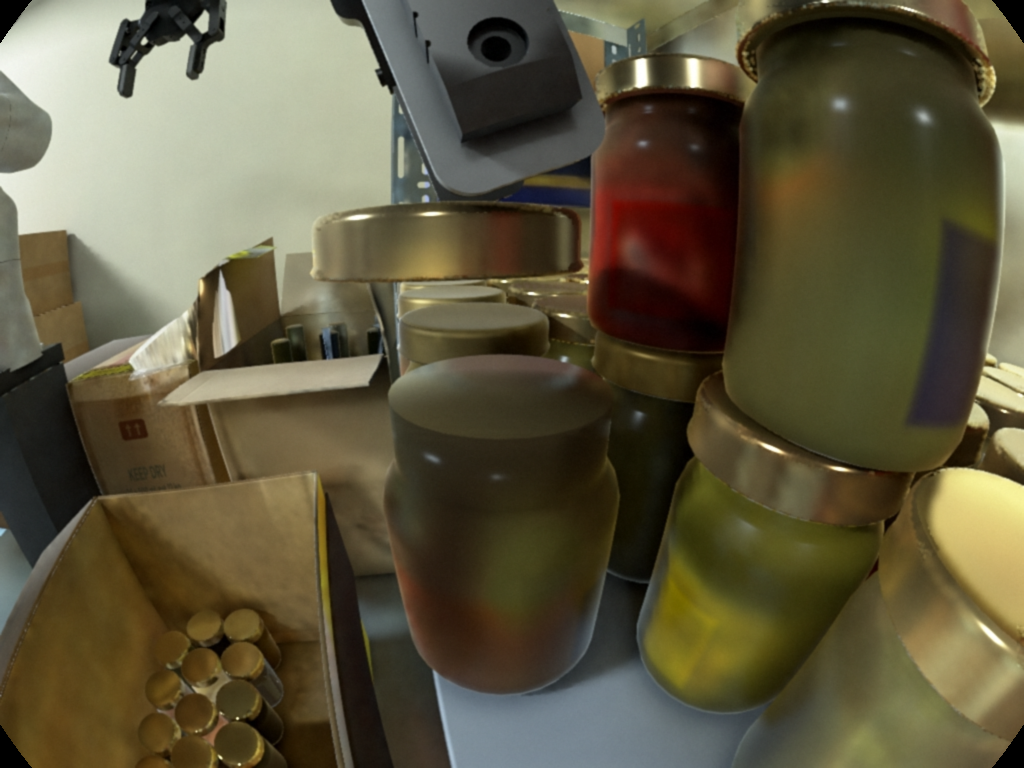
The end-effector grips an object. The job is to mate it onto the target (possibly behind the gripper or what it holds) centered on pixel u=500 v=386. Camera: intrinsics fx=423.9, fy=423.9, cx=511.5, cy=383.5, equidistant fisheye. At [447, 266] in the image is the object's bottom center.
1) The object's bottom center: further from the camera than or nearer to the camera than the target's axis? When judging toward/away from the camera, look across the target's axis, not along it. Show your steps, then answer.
Bottom at [447, 266], target at [500, 386]
Gap along the axis ≈ 22.5 mm
Pushed straight on, it lands at [450, 378]
Its miss has a component of 8.8 px further from the camera
Scale that way ≈ 1.75 px/mm
Offset = 8.8 / 1.75 = 5.0 mm
Answer: Further
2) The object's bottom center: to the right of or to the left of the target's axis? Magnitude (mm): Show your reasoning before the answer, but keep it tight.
Bottom at [447, 266], target at [500, 386]
Gap along the axis ≈ 22.5 mm
Pushed straight on, it lands at [450, 378]
Its miss has a component of 50.1 px to the left
Scale that way ≈ 5.06 px/mm
Offset = 50.1 / 5.06 = 9.9 mm
Answer: Left, 9.9 mm
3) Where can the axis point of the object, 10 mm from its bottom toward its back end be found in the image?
[446, 214]
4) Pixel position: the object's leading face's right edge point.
[579, 267]
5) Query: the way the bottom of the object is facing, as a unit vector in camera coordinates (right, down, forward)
[-0.01, 0.94, 0.35]
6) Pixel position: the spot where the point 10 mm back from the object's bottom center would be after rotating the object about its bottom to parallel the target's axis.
[446, 214]
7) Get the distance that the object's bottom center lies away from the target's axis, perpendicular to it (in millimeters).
11.1 mm
